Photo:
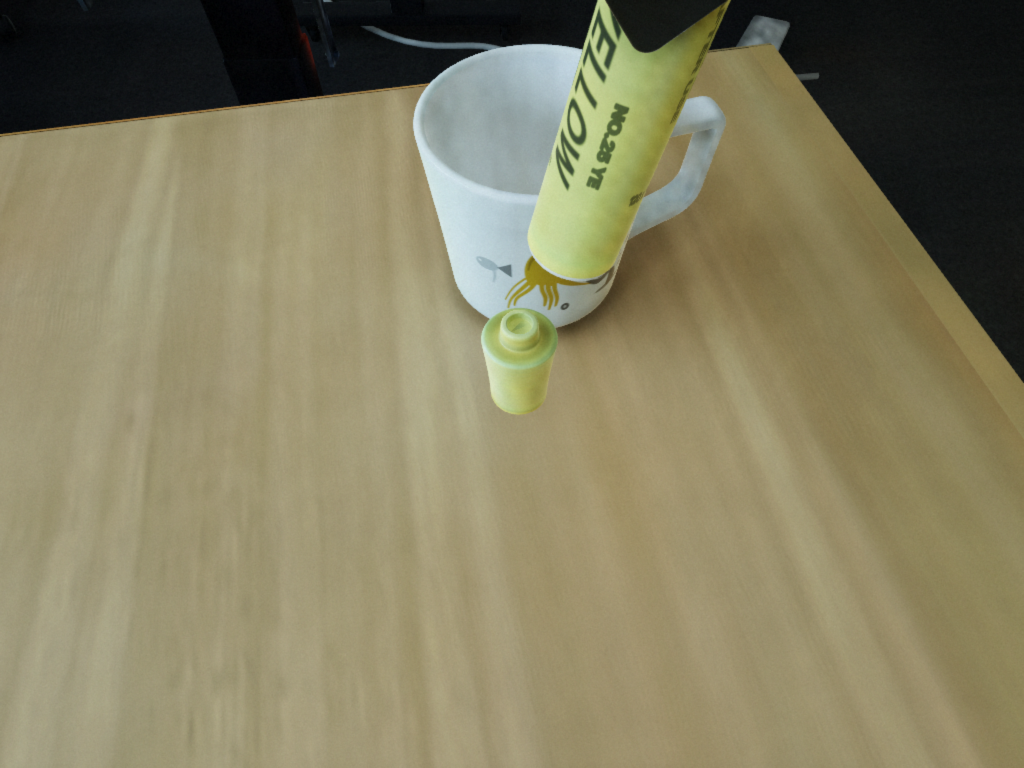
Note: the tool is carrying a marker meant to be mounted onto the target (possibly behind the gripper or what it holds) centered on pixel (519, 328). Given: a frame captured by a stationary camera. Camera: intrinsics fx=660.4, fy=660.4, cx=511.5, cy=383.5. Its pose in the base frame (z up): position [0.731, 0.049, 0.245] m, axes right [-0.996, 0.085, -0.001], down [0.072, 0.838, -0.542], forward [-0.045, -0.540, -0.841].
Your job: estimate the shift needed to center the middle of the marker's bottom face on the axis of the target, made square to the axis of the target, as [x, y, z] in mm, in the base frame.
[9.7, -2.8, 0.0]
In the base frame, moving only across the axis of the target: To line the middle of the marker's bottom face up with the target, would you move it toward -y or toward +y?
-y
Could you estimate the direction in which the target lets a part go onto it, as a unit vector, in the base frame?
[0.00, 0.00, -1.00]
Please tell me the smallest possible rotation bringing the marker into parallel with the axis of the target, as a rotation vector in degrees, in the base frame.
[1, 11, 0]
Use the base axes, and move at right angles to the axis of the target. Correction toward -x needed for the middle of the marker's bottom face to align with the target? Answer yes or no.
No
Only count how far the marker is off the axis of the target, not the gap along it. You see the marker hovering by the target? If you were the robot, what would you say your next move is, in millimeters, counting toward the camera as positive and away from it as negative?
-1.3 mm
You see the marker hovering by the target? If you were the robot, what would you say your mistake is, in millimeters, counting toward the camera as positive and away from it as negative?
+1.3 mm
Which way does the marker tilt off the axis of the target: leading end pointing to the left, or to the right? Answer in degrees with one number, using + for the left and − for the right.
11
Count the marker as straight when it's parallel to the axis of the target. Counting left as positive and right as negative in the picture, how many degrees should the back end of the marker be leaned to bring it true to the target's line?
11°
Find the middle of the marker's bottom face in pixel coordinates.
(570, 248)
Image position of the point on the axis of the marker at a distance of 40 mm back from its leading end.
(639, 62)
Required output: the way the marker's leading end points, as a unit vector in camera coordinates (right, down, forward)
[-0.18, 0.53, 0.83]
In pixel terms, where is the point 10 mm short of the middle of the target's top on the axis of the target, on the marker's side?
(520, 300)
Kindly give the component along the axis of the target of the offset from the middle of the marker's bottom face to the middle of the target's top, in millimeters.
28.4 mm
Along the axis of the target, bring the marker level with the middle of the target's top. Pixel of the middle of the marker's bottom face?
(561, 334)
